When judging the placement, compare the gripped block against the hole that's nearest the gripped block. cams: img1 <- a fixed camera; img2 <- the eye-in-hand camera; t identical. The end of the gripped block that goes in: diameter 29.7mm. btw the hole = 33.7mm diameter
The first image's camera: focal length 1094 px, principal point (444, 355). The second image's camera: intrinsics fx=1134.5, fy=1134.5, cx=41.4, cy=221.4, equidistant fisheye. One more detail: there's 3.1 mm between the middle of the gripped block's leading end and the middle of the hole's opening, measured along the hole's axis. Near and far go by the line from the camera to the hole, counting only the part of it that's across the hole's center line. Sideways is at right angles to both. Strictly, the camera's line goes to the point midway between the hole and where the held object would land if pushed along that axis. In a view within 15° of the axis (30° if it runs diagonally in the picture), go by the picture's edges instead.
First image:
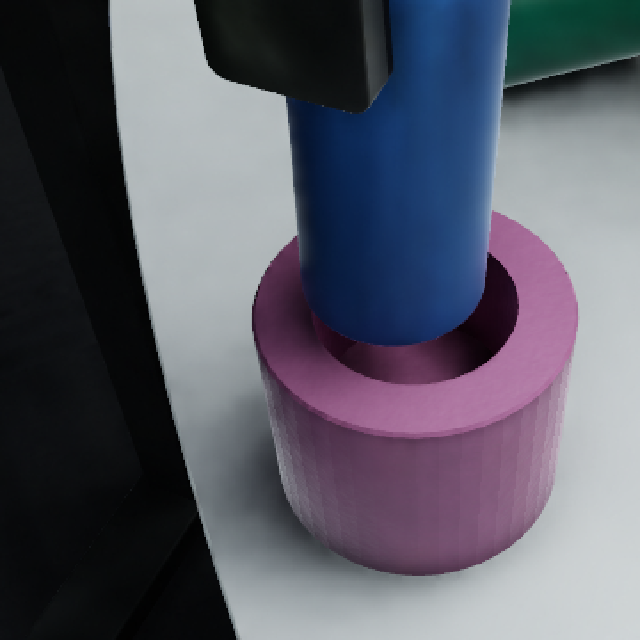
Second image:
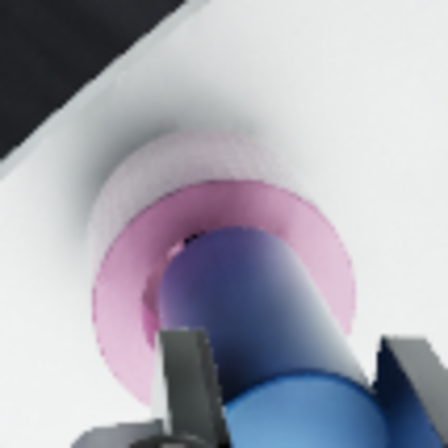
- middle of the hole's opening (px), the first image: (415, 303)
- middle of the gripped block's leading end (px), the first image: (393, 280)
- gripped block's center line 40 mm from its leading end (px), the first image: (392, 69)
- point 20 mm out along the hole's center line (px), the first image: (413, 211)
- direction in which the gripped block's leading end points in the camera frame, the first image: [-0.03, 0.65, 0.76]
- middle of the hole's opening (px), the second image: (226, 309)
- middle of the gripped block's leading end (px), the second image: (233, 296)
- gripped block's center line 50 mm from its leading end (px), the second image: (280, 424)
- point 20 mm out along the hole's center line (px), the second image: (240, 351)
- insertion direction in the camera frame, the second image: [0.02, -0.31, 0.95]
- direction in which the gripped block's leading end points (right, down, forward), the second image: [0.01, -0.33, 0.94]
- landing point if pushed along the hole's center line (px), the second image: (231, 290)
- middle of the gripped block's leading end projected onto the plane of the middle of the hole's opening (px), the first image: (394, 294)
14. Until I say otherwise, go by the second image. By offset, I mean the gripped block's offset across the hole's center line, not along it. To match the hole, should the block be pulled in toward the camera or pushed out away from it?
Pushed out
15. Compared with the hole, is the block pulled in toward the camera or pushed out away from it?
Pulled in
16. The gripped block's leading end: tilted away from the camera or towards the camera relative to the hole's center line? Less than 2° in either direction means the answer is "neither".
neither
